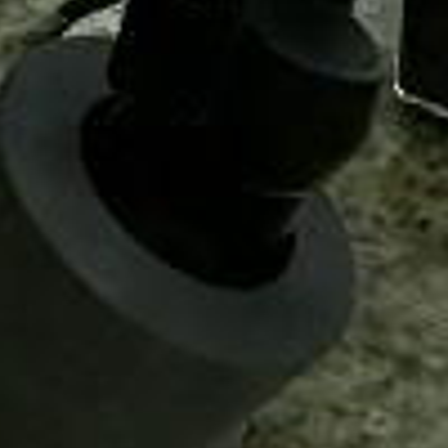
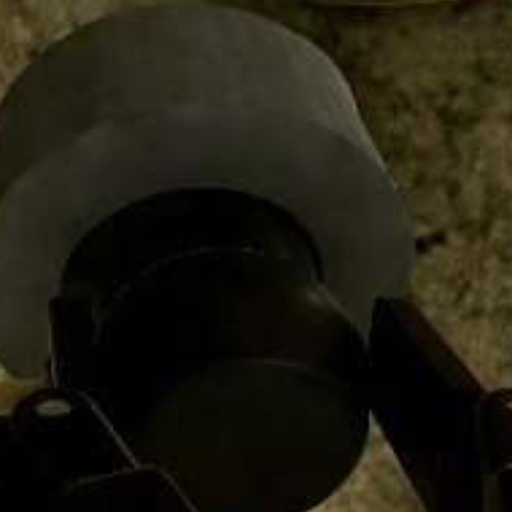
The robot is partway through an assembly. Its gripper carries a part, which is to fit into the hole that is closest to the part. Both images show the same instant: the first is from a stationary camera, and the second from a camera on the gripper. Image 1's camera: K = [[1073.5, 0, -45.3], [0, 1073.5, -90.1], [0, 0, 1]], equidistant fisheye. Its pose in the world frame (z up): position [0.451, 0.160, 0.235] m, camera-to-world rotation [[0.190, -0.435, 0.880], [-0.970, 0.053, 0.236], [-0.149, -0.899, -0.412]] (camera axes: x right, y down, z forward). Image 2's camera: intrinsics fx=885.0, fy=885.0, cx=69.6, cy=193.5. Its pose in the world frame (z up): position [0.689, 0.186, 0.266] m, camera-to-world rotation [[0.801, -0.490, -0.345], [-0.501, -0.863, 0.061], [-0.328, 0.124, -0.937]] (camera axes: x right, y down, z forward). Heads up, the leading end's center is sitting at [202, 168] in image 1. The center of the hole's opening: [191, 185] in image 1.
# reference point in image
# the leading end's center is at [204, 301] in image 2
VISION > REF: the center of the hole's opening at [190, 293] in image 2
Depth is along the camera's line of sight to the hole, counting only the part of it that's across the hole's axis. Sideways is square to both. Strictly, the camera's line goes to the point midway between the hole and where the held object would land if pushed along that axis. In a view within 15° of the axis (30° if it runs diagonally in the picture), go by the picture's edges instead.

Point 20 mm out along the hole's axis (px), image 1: [243, 124]
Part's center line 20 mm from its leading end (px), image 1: [247, 99]
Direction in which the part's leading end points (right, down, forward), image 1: [-0.36, 0.83, 0.41]
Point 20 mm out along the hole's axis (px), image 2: [203, 363]
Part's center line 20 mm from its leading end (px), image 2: [219, 364]
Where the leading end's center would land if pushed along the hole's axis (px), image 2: [201, 290]
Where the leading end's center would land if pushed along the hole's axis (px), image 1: [193, 179]
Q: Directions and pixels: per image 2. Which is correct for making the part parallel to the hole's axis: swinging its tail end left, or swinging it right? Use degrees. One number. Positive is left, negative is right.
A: 1
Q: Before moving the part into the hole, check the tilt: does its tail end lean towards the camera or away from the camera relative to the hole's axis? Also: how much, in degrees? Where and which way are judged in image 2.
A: 6° towards
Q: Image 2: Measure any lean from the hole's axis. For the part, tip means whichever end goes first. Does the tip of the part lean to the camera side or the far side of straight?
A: It leans to the far side, by 6°.
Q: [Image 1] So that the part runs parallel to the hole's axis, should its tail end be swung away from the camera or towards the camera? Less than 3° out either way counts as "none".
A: none
